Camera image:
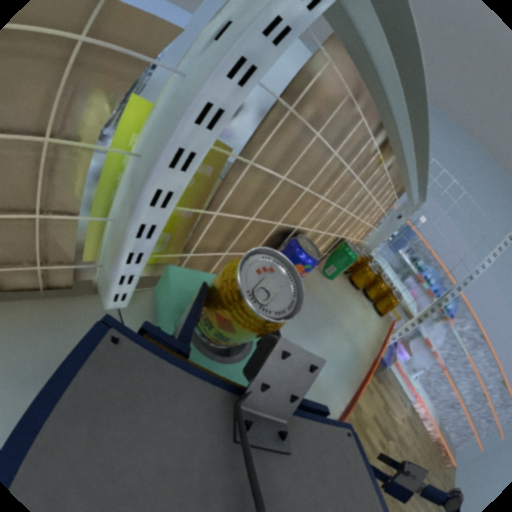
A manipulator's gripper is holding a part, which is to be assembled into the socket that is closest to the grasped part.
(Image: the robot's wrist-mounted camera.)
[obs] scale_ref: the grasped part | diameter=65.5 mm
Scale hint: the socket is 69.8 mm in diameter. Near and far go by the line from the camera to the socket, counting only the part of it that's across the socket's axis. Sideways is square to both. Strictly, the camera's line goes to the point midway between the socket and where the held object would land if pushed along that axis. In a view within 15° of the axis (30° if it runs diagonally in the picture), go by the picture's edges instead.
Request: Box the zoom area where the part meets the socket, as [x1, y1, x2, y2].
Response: [160, 240, 320, 400]
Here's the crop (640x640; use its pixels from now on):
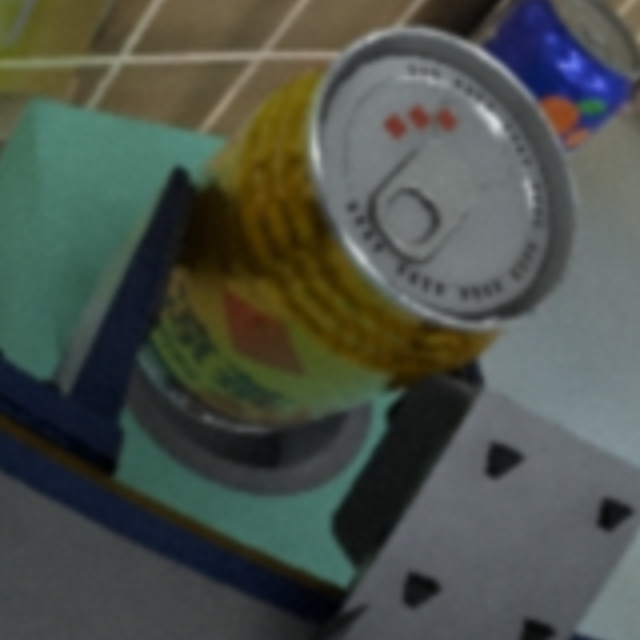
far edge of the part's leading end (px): (323, 239)
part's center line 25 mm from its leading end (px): (289, 279)
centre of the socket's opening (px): (244, 348)
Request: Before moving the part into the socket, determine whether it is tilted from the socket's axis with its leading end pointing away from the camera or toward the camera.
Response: away
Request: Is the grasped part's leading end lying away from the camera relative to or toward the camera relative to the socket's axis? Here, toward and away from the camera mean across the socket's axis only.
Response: toward
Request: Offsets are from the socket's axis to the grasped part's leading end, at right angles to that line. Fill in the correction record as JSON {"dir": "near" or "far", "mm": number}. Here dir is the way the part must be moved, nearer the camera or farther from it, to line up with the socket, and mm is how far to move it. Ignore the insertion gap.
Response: {"dir": "far", "mm": 5.2}
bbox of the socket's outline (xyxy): [125, 238, 351, 468]
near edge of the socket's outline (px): (167, 420)
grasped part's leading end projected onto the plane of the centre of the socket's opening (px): (213, 337)
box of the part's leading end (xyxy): [122, 189, 355, 433]
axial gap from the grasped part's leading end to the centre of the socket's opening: 16.9 mm
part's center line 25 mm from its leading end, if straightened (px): (297, 257)
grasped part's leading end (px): (244, 307)
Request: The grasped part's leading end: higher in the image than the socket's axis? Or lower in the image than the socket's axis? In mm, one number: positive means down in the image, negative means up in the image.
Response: -7.7
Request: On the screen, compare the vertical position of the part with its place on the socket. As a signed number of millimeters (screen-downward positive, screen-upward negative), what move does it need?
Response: +7.7 mm
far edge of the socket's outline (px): (307, 287)
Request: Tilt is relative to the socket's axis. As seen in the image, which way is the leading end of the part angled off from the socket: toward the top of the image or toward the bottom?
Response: top
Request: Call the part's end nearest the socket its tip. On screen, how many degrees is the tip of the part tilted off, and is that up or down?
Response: 6°, up
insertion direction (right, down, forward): [-0.59, 0.64, 0.50]
